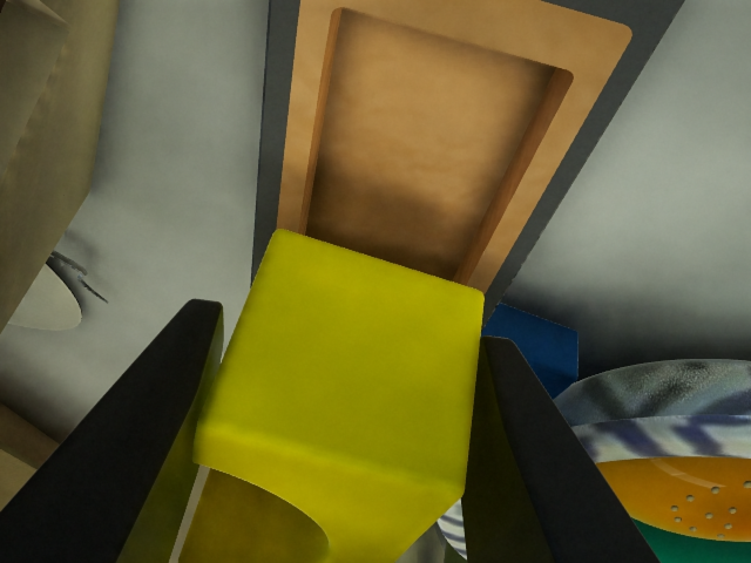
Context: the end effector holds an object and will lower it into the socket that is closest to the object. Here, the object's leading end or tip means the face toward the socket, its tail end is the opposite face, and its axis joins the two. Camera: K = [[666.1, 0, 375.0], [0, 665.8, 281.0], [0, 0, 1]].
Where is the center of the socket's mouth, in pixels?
(401, 203)
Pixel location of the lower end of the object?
(332, 371)
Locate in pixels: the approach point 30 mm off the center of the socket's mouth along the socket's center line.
(368, 356)
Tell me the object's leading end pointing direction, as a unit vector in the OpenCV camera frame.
[0.16, -0.74, 0.66]
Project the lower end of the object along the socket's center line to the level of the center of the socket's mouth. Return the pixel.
(359, 263)
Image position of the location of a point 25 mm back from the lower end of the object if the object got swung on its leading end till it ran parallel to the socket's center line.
(295, 520)
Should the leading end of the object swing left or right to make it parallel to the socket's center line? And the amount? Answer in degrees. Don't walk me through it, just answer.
Right, 0.6°
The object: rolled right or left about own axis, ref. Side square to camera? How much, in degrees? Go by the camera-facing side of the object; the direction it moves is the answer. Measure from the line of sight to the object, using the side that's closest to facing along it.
Right, 5.6°
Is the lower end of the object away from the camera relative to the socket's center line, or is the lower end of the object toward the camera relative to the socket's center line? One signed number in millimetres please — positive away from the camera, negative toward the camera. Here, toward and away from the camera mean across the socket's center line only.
18
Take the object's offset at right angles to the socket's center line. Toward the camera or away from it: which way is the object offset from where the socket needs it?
Away
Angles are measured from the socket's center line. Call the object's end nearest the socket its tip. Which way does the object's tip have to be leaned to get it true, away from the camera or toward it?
Toward
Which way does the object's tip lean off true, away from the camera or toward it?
Away
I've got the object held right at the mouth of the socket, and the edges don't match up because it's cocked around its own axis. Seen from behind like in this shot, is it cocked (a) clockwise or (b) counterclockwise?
a
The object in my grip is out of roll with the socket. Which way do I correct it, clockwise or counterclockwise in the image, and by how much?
Counterclockwise, by 4.2°.
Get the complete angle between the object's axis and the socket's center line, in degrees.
4.2°
